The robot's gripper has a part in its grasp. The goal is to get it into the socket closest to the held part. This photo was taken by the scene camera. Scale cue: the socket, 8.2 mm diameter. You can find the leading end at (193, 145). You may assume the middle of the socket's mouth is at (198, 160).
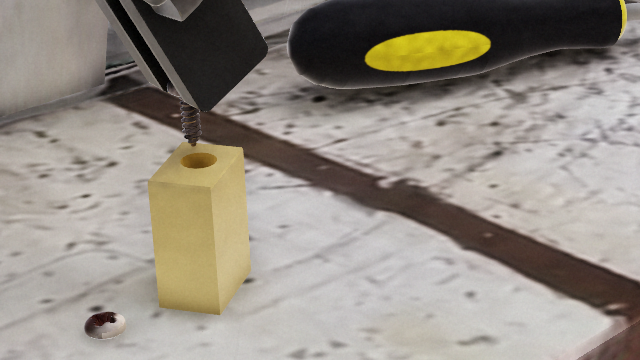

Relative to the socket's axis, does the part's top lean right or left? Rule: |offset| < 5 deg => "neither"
neither
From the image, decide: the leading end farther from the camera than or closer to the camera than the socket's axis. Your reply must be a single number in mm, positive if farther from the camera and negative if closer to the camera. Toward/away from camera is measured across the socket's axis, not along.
6.0
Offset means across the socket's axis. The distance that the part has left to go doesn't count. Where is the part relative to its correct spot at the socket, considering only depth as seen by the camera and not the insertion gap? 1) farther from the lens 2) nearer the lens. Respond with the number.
1
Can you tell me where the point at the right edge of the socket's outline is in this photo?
(217, 159)
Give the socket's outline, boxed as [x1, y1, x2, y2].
[180, 152, 217, 168]
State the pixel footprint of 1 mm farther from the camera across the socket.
1.9
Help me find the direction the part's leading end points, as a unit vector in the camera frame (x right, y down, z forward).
[0.04, 0.89, 0.45]
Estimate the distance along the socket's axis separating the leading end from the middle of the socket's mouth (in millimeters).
1.0
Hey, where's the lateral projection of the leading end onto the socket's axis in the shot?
(198, 156)
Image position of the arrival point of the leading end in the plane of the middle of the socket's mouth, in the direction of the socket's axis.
(194, 149)
